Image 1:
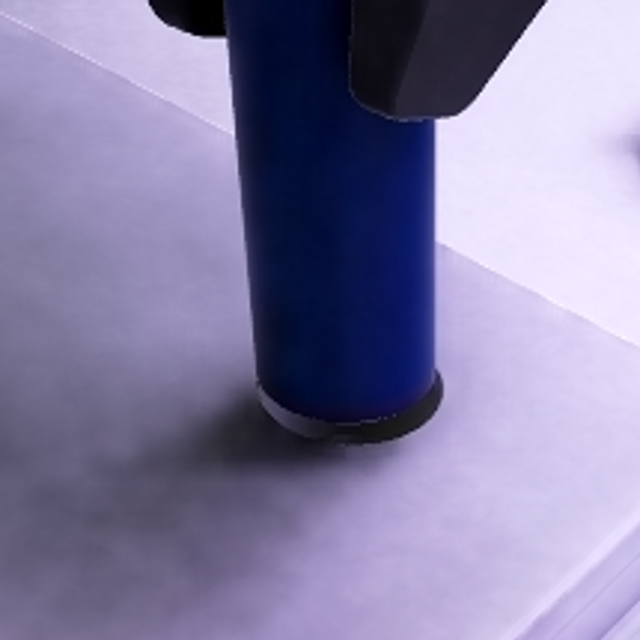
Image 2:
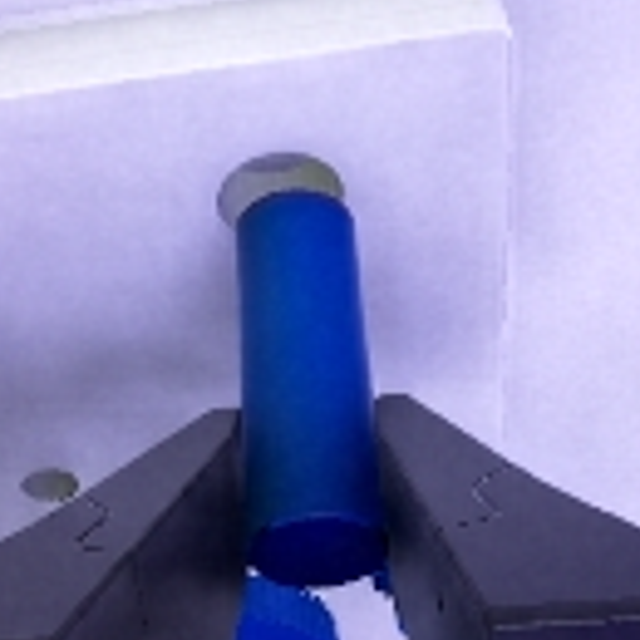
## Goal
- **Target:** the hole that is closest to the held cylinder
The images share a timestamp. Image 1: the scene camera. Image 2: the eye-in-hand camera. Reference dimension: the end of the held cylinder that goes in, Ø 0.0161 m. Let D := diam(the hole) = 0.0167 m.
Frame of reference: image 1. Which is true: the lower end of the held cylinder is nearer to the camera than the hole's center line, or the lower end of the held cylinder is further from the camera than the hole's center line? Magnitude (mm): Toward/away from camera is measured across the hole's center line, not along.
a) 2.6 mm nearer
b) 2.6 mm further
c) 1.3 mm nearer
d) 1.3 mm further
a
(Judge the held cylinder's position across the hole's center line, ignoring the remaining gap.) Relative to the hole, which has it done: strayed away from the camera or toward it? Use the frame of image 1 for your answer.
toward
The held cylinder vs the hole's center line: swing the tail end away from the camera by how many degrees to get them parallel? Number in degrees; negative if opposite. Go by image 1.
-2
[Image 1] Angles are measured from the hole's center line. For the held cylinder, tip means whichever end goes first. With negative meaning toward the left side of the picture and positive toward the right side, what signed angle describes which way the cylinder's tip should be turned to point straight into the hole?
-3°
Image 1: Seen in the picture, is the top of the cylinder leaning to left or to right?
left
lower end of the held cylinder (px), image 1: [347, 371]
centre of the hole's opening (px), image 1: [351, 383]
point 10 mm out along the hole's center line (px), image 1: [352, 297]
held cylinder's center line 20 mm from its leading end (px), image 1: [338, 178]
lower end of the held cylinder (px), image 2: [295, 229]
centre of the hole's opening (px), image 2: [280, 199]
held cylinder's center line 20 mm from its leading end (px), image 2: [302, 346]
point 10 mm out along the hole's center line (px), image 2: [287, 254]
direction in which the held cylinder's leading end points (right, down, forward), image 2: [-0.04, -0.74, 0.67]
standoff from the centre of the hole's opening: 3.6 mm
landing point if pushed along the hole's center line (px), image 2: [292, 209]
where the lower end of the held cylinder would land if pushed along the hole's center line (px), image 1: [346, 402]
